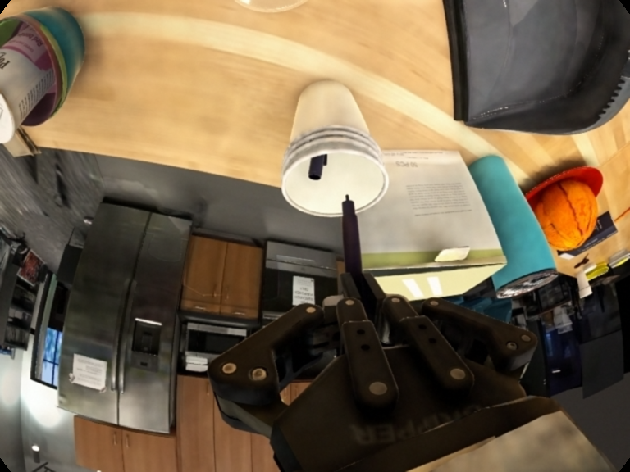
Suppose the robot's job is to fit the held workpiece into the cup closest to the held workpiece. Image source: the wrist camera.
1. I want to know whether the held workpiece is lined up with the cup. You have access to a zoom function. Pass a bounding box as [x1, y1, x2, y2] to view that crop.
[240, 80, 440, 280]
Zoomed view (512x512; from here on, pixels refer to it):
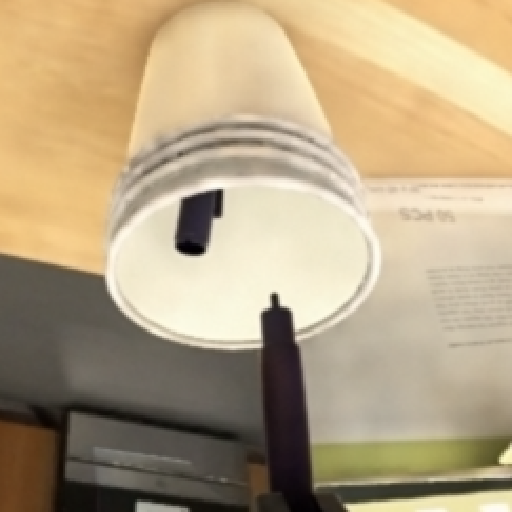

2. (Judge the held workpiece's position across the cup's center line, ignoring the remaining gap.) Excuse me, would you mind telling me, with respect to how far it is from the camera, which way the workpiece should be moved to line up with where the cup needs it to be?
Nearer the camera

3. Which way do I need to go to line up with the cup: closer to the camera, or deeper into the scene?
Closer to the camera.

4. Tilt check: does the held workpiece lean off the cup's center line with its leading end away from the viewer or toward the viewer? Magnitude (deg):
4 degrees toward

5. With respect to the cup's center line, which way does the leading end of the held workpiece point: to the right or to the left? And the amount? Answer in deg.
1 degree right

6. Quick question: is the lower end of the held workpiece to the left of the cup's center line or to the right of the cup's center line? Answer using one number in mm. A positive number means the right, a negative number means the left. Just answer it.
+8.1

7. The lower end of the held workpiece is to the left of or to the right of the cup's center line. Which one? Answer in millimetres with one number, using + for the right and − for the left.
+8.1

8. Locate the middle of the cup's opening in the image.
(244, 278)

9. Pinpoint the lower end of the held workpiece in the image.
(274, 292)

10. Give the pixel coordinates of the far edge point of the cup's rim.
(253, 346)

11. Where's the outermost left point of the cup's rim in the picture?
(117, 293)

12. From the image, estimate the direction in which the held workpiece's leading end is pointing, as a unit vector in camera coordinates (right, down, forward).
[-0.02, -0.91, 0.41]

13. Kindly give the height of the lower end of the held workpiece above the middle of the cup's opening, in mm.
3.4

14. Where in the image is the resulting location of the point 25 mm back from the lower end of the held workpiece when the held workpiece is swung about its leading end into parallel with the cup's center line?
(282, 367)

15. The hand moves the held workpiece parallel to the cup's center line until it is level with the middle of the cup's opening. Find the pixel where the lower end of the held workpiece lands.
(272, 283)

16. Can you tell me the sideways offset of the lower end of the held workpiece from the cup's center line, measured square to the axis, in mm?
9.0
